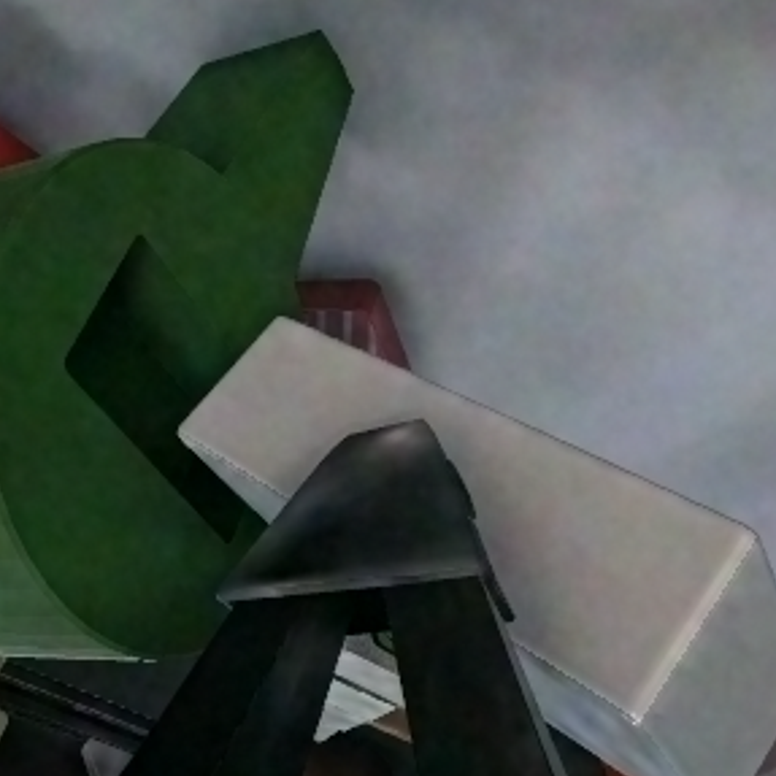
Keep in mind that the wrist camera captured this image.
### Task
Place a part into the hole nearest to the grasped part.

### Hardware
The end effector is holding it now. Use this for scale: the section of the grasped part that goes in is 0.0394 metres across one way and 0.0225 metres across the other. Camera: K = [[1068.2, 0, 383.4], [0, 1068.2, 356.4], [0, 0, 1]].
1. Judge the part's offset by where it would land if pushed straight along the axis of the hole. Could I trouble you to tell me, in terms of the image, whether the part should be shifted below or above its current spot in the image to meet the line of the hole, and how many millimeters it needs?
Above, 9 mm

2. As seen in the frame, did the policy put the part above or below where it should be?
Below

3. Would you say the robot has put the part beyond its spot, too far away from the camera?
Yes

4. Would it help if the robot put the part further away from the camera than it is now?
No

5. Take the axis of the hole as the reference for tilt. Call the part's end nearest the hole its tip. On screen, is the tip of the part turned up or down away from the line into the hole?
up

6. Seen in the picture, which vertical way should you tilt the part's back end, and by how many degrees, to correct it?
Up, 23°

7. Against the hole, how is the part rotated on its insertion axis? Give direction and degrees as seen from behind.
Anticlockwise 5°

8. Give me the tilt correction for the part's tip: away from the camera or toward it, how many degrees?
Toward the camera, 17°

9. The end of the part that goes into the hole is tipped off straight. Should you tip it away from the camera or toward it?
toward

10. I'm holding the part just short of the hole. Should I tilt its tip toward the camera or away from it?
Toward the camera.

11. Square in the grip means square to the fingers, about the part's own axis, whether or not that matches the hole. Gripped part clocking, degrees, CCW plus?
+6°

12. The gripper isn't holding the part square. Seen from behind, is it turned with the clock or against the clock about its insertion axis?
It's turned against the clock.

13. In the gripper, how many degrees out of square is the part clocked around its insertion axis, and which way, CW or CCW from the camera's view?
6° CCW
